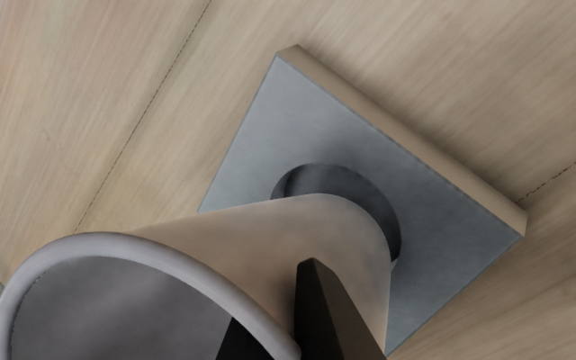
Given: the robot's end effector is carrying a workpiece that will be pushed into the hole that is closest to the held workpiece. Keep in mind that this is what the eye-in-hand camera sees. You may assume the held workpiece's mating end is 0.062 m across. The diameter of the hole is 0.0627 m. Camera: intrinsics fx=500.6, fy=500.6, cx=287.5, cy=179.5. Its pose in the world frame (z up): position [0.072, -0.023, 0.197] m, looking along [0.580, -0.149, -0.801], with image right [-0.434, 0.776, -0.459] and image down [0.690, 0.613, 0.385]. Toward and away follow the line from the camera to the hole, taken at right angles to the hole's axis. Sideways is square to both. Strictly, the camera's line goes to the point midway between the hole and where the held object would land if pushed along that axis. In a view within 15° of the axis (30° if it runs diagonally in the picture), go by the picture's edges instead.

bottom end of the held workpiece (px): [328, 254]
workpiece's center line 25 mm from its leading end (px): [305, 278]
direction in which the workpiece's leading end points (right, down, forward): [0.42, -0.25, 0.87]
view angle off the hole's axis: 37°
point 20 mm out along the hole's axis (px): [311, 251]
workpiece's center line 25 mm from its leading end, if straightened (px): [303, 286]
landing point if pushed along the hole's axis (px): [334, 246]
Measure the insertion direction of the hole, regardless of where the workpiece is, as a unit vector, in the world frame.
[0.00, 0.00, -1.00]
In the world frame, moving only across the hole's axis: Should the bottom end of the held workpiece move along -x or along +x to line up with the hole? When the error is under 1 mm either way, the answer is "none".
-x
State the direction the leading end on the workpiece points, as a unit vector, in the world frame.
[0.15, 0.05, -0.99]
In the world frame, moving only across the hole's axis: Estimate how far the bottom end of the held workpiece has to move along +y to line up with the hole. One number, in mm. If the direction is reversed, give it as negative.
-6.0
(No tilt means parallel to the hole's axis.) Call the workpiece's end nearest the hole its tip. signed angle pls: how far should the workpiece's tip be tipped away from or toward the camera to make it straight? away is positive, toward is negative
-9°
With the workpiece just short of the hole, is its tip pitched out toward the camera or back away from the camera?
Back away from the camera
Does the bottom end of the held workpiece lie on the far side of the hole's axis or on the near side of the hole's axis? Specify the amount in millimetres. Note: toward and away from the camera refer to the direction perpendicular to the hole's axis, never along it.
6.5 mm to the far side
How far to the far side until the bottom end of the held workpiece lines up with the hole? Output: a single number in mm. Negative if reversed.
-6.5
